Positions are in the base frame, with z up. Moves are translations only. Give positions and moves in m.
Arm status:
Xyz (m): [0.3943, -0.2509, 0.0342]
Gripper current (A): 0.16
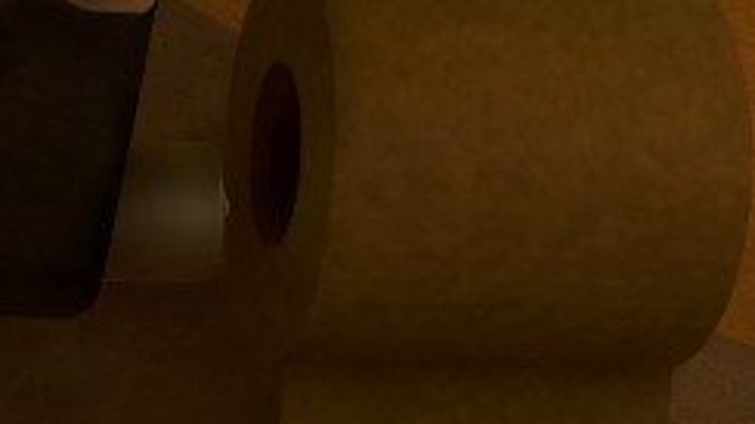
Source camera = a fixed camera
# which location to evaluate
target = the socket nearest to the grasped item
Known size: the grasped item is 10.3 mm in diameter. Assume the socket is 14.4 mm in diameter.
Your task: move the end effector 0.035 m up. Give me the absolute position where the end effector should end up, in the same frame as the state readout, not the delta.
[0.3943, -0.2509, 0.0692]
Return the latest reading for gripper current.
0.16 A
